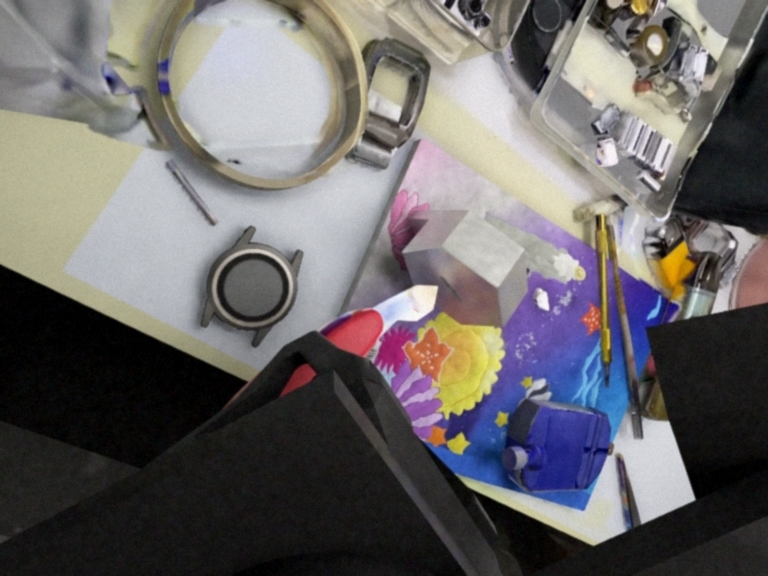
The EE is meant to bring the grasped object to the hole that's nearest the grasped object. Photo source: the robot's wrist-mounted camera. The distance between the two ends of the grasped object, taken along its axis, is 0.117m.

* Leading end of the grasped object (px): [437, 286]
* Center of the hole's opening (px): [451, 289]
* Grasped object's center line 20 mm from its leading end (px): [404, 312]
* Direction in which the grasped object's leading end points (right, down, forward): [0.74, -0.54, 0.39]
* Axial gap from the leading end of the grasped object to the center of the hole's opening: 2.3 mm
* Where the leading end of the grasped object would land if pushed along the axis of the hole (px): [440, 282]
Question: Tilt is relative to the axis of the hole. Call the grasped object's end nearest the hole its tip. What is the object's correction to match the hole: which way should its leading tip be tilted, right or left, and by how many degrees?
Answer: Left, 13 degrees
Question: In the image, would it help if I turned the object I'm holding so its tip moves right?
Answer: No
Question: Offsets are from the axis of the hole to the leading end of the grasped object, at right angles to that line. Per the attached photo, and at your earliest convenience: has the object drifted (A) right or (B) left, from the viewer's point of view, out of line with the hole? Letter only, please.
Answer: B
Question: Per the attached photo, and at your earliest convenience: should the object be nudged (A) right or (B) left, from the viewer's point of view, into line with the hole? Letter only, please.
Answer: A
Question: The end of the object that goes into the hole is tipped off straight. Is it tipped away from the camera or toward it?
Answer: away
